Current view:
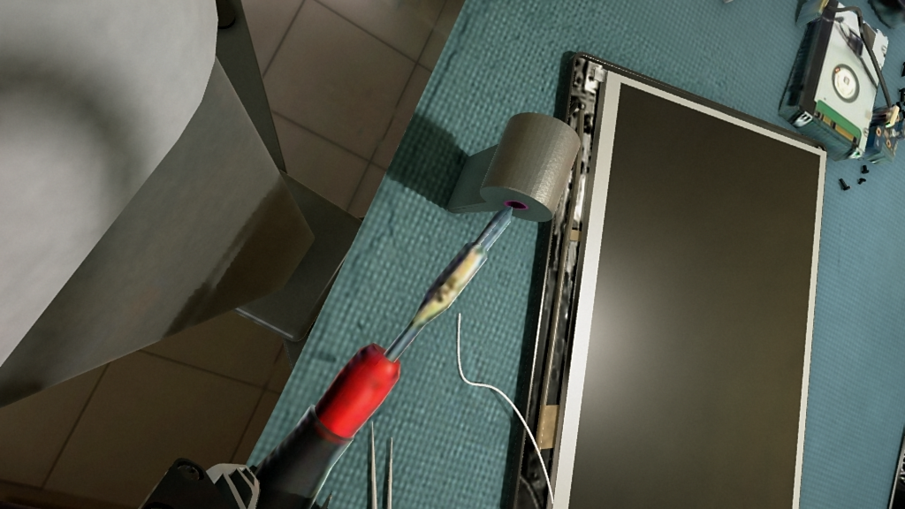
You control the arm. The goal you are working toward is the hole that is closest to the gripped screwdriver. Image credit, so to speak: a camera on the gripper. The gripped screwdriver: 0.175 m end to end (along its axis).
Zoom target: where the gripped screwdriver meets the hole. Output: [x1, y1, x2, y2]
[440, 160, 550, 270]
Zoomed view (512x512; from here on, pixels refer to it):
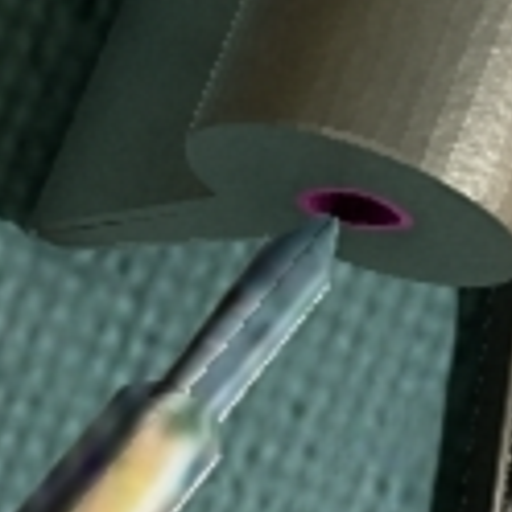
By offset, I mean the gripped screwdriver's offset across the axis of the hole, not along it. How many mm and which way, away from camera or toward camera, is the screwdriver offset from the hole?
3.7 mm toward the camera.
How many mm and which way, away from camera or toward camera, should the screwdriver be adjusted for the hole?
3.7 mm away from the camera.
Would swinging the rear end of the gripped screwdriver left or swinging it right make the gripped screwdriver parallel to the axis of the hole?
Right
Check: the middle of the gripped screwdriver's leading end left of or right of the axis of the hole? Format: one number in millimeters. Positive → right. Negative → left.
-1.4
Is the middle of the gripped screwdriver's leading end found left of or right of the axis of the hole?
Left
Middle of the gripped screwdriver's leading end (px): (330, 216)
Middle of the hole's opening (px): (351, 209)
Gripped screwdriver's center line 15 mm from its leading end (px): (223, 360)
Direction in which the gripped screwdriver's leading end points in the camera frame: [0.59, -0.80, 0.07]
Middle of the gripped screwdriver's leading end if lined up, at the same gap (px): (341, 234)
